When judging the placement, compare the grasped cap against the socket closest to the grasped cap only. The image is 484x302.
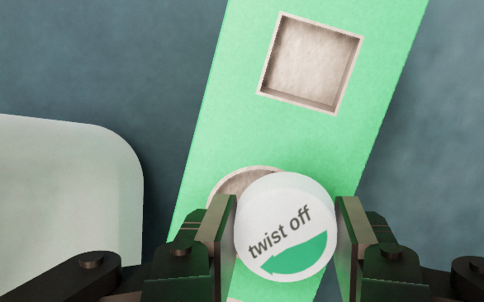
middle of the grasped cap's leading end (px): (285, 218)
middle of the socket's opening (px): (260, 215)
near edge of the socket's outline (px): (261, 169)
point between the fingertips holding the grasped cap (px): (285, 232)
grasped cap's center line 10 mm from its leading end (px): (285, 233)
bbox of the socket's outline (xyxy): [209, 169, 311, 259]
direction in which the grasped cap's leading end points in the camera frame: [0.01, -0.26, 0.97]
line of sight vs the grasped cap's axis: 27°
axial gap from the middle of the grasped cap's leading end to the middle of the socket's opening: 5 mm
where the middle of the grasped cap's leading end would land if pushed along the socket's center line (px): (285, 211)
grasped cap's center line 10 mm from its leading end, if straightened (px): (285, 235)

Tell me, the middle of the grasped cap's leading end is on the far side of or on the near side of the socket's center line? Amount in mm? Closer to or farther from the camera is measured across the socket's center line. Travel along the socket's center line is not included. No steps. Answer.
near side, 2 mm
